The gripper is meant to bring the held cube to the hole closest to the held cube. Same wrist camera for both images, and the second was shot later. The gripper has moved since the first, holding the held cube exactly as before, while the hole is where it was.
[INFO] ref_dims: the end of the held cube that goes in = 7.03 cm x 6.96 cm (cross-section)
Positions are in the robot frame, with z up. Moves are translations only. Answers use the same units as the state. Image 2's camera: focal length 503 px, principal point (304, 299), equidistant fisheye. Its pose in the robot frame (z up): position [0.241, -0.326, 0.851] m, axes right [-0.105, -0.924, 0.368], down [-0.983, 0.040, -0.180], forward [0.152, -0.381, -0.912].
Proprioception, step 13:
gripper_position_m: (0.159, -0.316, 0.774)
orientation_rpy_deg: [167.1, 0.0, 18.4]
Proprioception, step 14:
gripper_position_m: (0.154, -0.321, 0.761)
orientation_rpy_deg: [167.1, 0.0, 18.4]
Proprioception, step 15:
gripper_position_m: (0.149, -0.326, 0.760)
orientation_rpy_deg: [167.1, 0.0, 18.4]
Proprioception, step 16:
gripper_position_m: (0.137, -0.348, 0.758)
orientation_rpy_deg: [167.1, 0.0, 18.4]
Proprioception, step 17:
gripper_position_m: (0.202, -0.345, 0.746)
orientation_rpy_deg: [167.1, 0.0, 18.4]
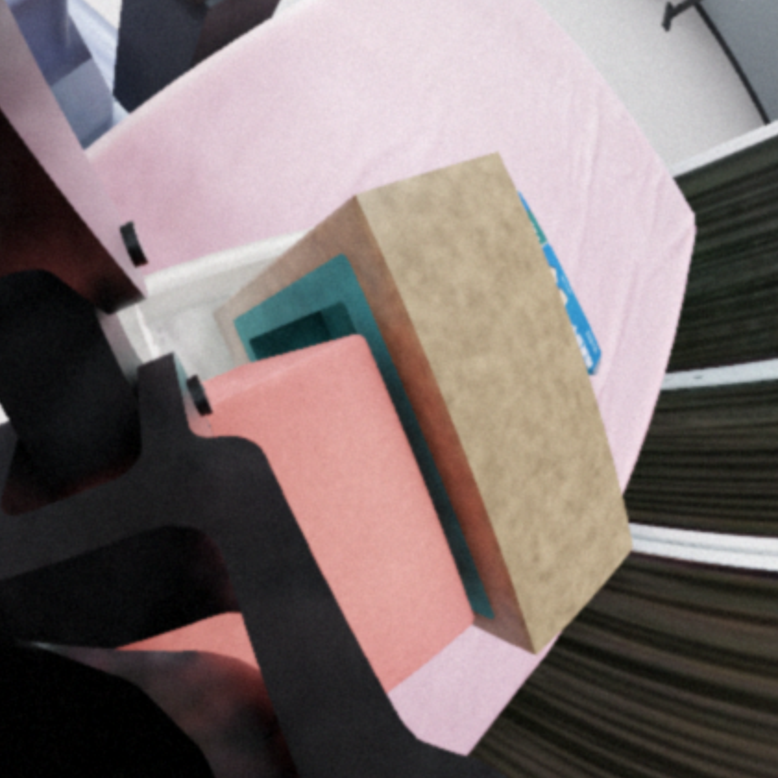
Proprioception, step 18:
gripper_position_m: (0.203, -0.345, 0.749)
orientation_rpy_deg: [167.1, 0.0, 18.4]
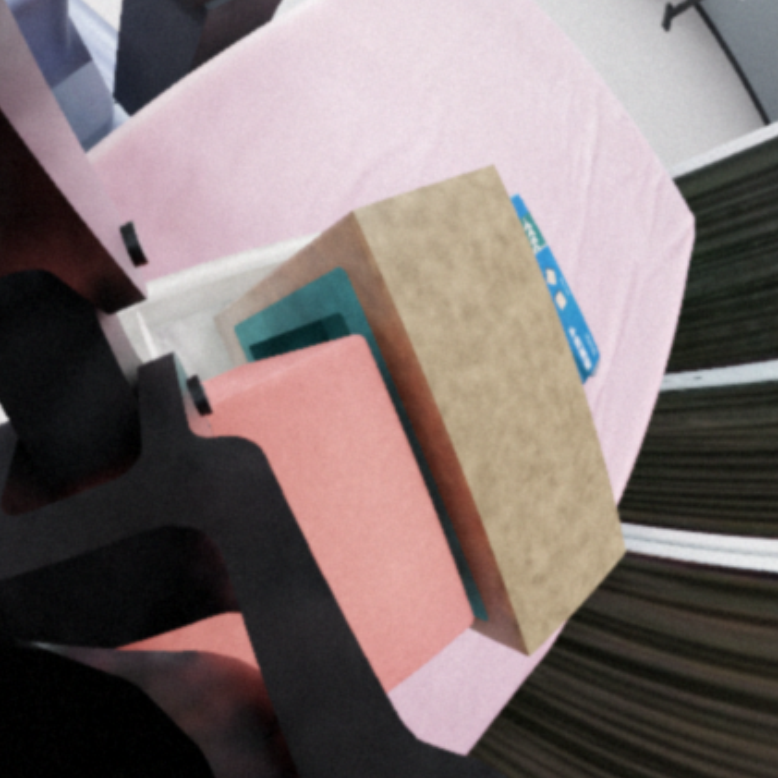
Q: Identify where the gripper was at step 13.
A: (0.159, -0.316, 0.774)
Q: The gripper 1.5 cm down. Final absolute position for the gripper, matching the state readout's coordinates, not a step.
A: (0.203, -0.345, 0.734)
